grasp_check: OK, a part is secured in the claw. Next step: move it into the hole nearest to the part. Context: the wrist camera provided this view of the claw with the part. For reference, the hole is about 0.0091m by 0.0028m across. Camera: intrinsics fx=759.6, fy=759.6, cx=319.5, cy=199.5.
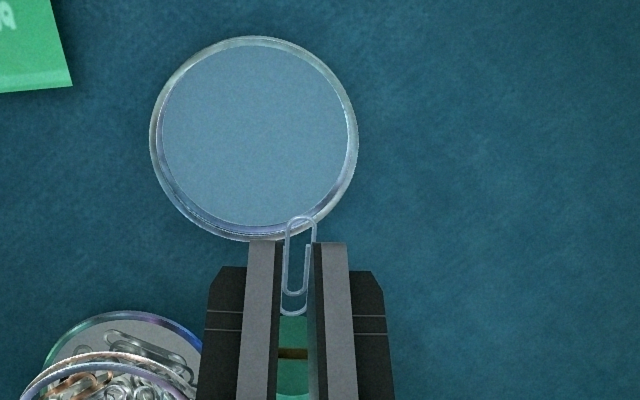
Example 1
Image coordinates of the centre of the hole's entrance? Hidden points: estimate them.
(292, 353)
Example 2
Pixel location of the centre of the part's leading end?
(293, 315)
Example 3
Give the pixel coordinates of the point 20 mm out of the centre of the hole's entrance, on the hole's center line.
(295, 313)
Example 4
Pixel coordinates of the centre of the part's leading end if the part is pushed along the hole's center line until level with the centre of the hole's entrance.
(288, 372)
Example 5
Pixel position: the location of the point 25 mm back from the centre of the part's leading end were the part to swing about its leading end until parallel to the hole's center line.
(298, 249)
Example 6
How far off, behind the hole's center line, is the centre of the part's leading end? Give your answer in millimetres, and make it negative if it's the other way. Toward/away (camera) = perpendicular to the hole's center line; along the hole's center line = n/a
-5.2
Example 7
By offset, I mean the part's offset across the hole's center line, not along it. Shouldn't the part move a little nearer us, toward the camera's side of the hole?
No
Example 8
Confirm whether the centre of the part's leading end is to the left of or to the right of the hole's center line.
left
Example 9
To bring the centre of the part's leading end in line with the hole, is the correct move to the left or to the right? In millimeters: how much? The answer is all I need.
right, 0.6 mm
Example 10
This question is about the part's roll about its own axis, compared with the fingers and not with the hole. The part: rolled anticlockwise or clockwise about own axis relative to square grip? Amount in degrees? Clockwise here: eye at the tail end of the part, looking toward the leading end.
anticlockwise, 9°
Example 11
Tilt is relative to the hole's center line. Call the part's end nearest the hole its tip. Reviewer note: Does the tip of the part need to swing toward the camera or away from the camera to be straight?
The tip needs to swing 14° away from the camera.
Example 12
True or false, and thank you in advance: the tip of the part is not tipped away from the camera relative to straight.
True
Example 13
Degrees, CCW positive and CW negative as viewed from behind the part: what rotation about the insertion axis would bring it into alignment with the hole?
-10°
